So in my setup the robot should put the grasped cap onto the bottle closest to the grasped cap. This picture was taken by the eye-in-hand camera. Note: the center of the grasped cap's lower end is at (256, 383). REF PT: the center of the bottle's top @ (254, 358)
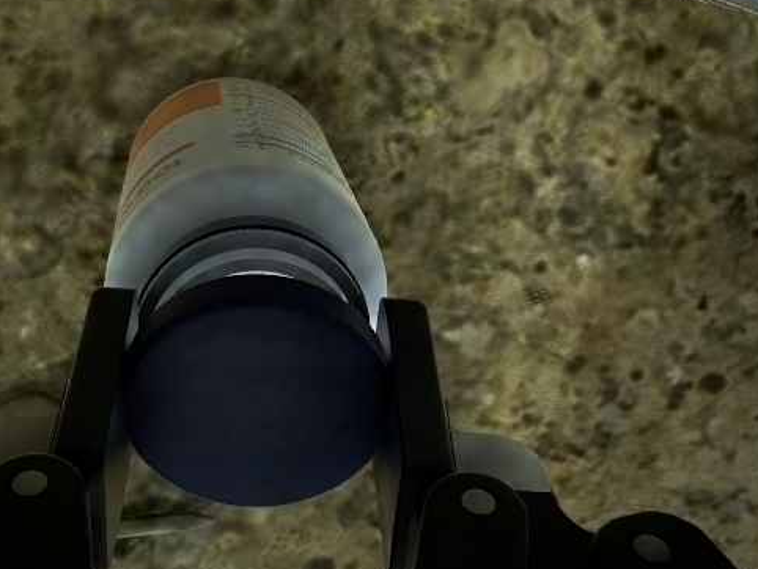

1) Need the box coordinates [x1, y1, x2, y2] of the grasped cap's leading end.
[124, 273, 389, 479]

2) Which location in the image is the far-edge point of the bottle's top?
(266, 451)

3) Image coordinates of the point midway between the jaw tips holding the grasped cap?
(257, 340)

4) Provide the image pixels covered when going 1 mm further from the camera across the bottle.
5.8

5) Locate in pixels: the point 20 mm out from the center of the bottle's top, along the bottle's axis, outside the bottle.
(263, 423)

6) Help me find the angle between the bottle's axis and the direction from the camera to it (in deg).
26.5 degrees

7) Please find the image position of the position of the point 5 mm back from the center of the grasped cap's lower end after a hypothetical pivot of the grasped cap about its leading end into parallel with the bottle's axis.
(258, 399)

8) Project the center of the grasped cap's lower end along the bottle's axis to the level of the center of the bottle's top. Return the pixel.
(252, 354)

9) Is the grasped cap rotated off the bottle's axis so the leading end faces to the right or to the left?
Right

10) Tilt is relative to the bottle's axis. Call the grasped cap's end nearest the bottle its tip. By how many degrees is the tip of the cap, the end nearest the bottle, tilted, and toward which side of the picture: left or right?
5.7° to the right

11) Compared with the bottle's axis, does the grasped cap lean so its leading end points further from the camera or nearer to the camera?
Nearer

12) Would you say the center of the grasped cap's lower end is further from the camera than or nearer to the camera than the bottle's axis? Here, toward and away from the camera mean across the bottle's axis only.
Nearer

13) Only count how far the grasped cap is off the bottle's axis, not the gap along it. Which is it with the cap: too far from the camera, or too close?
Too close to the camera, 1 mm.
